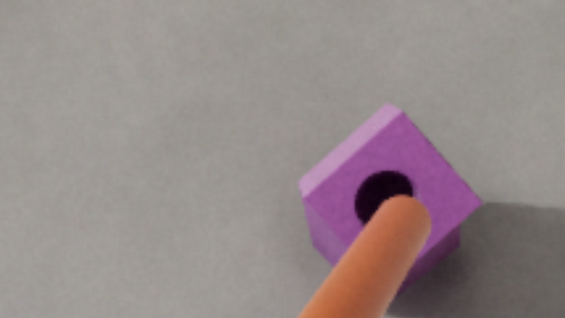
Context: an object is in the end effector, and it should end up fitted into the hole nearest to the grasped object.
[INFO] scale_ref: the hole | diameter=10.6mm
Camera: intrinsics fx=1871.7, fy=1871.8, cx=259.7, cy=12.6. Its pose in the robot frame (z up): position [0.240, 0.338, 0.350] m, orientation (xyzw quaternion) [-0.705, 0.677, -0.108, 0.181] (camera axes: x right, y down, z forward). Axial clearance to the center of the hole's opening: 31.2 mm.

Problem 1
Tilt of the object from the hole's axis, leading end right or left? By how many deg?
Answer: 13 degrees right
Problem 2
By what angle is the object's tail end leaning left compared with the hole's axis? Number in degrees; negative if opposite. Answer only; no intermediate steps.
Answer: +13
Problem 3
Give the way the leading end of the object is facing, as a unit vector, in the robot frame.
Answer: [0.50, -0.11, -0.86]
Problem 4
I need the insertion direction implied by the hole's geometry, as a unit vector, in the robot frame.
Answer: [0.39, 0.11, -0.91]
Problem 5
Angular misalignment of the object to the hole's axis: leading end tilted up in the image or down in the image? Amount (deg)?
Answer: 7 degrees up
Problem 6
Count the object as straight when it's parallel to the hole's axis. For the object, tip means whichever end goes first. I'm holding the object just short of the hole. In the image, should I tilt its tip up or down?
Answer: Down
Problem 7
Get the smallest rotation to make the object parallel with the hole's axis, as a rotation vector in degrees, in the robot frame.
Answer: [11, 7, 6]
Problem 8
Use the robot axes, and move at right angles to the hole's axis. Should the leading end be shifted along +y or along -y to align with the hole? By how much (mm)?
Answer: 0.1 mm -y
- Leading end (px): x=403, y=222
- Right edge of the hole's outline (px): x=421, y=204
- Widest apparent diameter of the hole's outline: 67 px
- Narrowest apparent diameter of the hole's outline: 67 px
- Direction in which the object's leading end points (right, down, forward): [0.22, -0.11, 0.97]
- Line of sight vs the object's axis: 15 degrees
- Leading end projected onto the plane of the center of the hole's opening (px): x=387, y=202
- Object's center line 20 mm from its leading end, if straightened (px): x=416, y=238
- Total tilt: 14 degrees
